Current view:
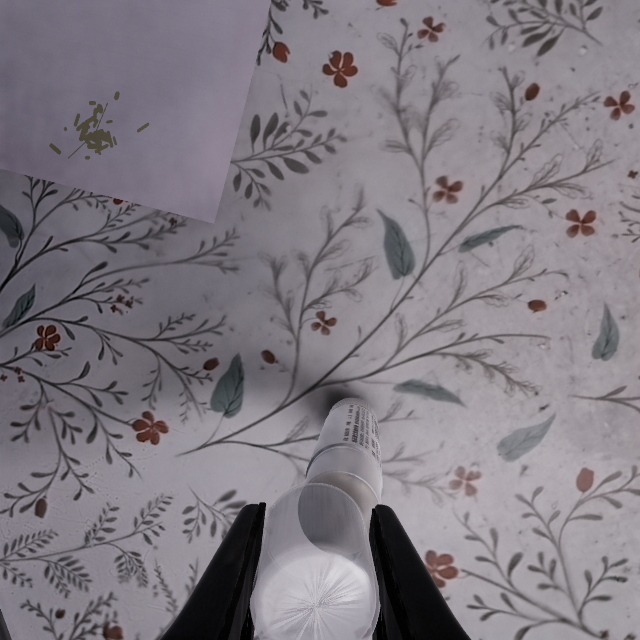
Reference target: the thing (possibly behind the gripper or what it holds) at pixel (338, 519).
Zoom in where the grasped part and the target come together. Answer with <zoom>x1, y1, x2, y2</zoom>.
<zoom>240, 460, 420, 640</zoom>
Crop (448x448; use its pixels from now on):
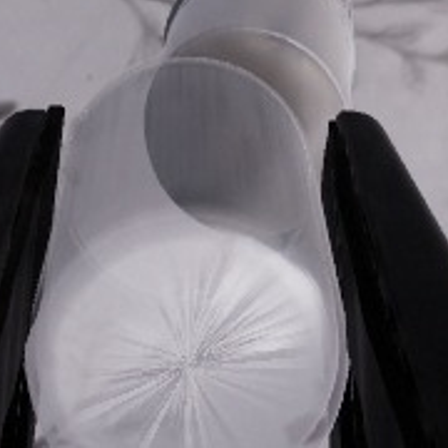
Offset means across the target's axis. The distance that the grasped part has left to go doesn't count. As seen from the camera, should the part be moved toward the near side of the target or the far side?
near
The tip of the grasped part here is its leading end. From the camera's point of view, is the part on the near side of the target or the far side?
The far side.
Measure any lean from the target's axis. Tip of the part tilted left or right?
Left
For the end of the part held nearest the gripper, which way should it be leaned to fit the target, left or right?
left
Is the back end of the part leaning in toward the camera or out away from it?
toward
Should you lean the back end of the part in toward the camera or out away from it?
away
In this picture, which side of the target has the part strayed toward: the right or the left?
It has strayed toward the left.
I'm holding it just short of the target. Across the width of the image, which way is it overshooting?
To the left.
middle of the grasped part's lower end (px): (186,182)
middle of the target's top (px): (243,148)
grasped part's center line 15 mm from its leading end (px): (187,278)
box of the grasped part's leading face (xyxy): [58, 56, 314, 307]
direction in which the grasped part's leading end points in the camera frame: [-0.02, -0.03, 1.00]
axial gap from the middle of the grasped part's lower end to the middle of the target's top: 7 mm
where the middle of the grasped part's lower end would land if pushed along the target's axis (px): (195,147)
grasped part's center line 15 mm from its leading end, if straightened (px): (163,278)
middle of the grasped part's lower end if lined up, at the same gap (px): (238,182)
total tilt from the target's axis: 8°
